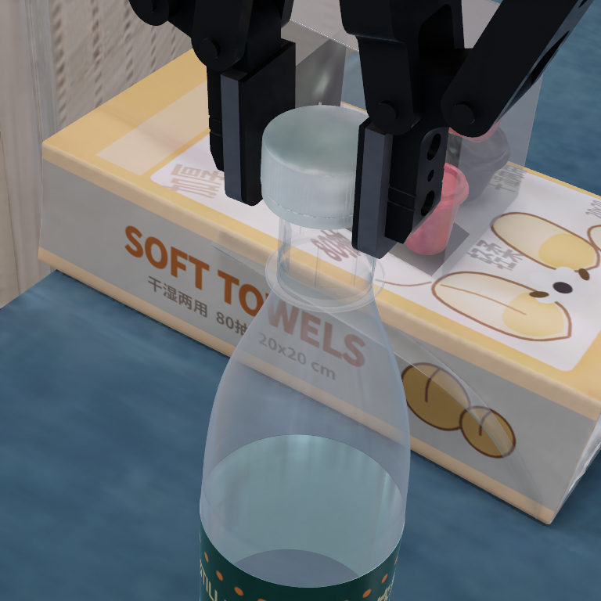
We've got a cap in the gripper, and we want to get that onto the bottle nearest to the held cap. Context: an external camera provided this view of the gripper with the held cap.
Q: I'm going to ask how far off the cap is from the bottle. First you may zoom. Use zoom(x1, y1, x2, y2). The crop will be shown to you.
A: zoom(230, 70, 470, 310)
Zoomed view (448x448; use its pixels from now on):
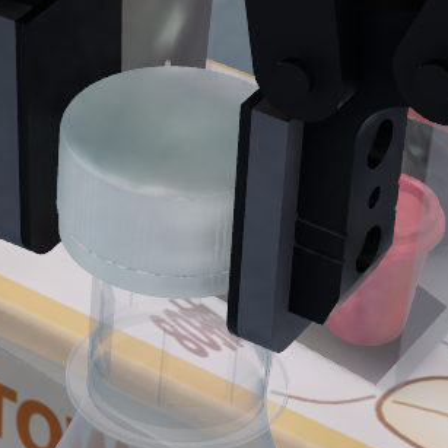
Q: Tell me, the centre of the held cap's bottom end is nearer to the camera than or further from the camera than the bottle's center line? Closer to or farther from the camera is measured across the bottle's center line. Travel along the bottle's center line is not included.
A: Nearer
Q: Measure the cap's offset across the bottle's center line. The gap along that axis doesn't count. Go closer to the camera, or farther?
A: Farther.
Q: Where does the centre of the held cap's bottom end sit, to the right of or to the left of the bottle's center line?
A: Left
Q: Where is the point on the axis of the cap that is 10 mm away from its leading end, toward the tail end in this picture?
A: (178, 168)
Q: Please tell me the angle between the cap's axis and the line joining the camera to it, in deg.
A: 55°
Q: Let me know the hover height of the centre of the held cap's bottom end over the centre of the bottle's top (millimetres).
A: 7.2 mm
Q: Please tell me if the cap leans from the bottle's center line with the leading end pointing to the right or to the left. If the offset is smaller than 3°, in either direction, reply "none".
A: none
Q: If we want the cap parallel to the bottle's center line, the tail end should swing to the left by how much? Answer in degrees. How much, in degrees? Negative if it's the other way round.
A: -1
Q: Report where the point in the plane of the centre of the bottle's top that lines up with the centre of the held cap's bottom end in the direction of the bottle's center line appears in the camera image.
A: (169, 276)
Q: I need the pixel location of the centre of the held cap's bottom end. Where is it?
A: (173, 231)
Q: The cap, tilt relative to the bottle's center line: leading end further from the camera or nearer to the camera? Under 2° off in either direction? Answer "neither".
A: neither
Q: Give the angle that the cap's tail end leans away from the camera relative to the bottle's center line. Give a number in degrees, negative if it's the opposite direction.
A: -1
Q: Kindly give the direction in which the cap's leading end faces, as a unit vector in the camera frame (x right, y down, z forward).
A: [-0.05, 0.77, 0.63]
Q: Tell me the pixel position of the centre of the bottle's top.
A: (187, 274)
